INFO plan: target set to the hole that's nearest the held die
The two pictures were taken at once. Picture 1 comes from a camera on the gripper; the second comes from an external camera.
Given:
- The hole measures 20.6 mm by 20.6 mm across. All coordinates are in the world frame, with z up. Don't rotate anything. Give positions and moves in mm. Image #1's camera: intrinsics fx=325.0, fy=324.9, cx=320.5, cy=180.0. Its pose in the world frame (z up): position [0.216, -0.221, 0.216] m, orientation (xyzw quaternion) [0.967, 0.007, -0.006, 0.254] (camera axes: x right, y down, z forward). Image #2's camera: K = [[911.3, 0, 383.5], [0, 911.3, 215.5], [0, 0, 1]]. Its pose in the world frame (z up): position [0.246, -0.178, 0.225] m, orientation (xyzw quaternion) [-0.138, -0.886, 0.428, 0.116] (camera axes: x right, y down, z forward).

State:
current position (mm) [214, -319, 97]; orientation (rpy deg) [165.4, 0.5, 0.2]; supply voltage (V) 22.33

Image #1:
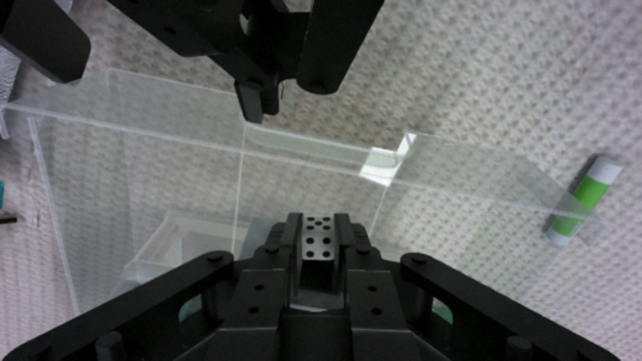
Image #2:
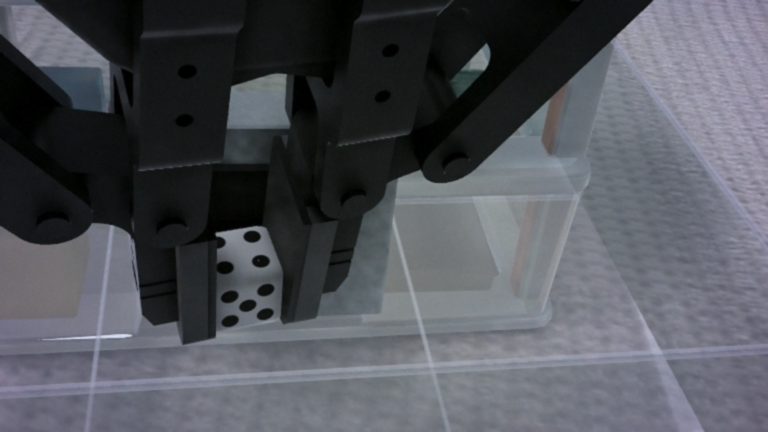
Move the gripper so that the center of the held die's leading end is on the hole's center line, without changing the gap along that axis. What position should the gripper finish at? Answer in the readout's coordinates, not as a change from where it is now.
[214, -319, 103]

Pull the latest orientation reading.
[165.4, 0.5, 0.2]
